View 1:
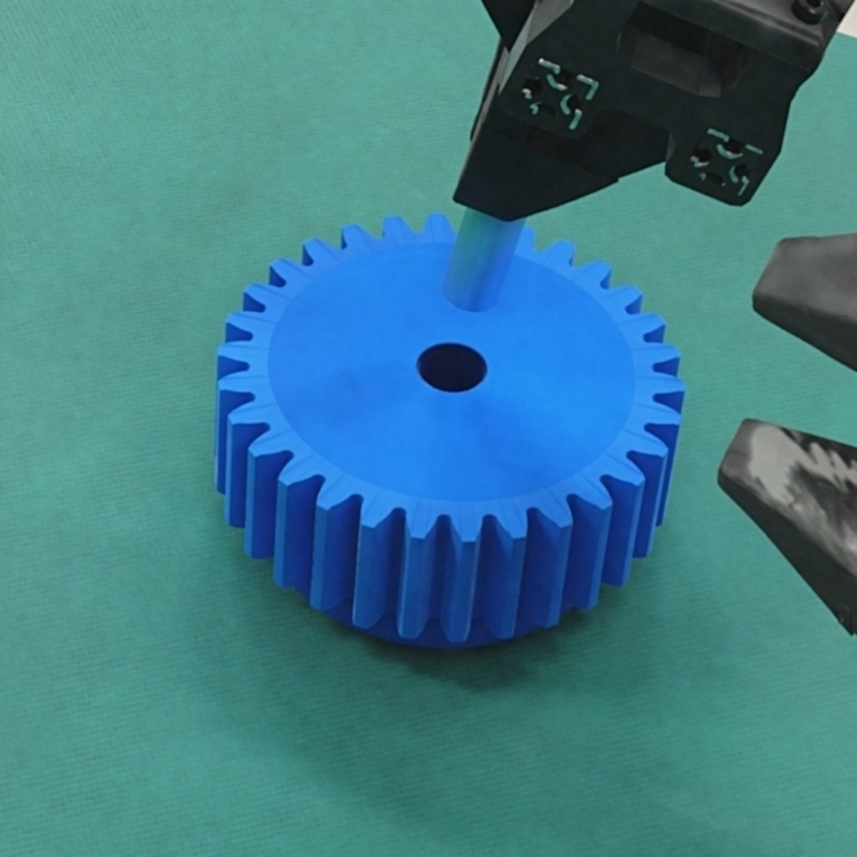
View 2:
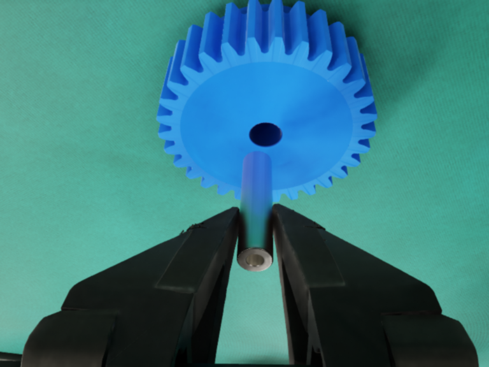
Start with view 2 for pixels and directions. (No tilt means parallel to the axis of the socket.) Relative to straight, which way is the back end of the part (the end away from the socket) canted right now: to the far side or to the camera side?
Camera side

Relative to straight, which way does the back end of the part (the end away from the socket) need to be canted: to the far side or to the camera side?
Far side

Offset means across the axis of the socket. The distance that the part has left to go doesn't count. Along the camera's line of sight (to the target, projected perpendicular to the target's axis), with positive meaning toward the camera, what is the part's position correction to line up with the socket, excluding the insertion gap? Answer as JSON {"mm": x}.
{"mm": -1.8}

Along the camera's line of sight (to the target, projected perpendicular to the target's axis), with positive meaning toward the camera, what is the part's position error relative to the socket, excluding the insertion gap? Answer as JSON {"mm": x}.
{"mm": 1.8}

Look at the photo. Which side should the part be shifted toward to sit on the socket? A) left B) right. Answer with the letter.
B

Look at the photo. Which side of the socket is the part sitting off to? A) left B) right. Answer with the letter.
A
